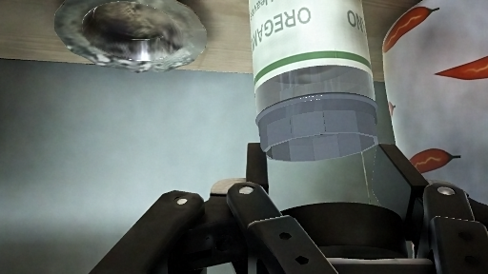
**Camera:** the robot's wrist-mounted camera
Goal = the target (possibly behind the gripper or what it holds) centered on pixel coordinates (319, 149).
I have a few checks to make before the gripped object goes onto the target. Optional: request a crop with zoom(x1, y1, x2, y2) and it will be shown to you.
zoom(230, 54, 450, 274)
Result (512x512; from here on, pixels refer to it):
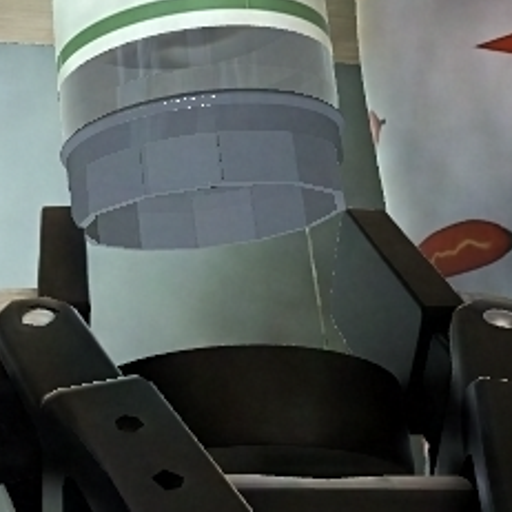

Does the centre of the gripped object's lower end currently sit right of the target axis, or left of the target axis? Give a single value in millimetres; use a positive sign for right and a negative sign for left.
0

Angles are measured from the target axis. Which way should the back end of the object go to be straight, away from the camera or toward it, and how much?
Away from the camera, 15 degrees.

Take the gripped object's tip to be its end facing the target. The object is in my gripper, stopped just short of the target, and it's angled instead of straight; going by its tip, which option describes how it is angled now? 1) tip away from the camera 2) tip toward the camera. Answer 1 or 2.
1

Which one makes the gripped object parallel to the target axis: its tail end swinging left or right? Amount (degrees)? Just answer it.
1° right
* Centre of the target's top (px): (208, 220)
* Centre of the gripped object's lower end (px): (232, 403)
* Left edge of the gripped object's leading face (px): (73, 413)
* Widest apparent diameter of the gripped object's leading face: 329 px
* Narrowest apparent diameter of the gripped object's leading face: 105 px
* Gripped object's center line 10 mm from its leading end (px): (238, 467)
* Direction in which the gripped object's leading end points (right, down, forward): [0.01, -0.86, 0.51]
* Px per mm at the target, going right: 6.1
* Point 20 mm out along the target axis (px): (222, 342)

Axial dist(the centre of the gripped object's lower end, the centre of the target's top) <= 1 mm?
No
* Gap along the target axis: 30 mm
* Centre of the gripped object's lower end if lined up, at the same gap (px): (230, 403)
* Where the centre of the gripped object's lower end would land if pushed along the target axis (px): (209, 220)
